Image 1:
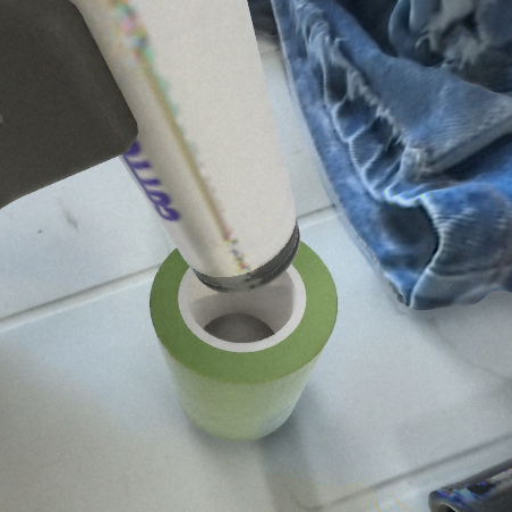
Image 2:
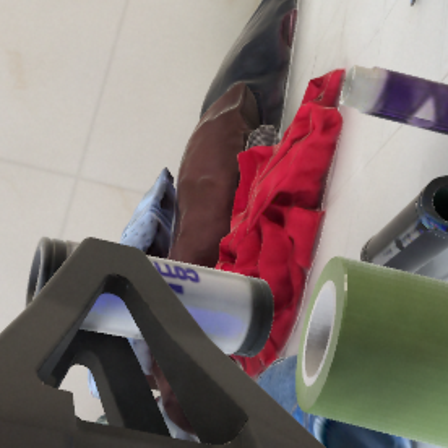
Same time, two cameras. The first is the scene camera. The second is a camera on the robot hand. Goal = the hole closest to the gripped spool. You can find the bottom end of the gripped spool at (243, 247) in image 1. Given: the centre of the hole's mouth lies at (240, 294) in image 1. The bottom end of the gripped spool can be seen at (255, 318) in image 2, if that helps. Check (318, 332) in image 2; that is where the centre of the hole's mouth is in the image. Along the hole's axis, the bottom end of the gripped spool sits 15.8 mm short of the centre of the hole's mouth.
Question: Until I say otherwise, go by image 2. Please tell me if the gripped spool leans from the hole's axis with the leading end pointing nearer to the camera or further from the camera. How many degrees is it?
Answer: Further, 17°
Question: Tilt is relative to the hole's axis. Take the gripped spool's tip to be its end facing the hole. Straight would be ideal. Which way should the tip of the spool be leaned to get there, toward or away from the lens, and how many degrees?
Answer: Toward the lens, 17°
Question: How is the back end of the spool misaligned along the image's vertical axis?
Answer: Tilted down
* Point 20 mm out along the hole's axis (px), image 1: (244, 233)
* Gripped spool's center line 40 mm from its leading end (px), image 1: (145, 17)
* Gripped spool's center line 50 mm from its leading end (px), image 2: (62, 282)
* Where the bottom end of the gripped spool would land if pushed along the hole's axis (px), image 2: (318, 333)
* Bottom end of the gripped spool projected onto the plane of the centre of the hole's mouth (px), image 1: (240, 293)
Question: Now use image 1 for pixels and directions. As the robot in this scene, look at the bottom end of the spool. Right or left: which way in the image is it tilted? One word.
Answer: right
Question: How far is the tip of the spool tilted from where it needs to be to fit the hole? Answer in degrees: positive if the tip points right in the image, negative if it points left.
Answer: +17°
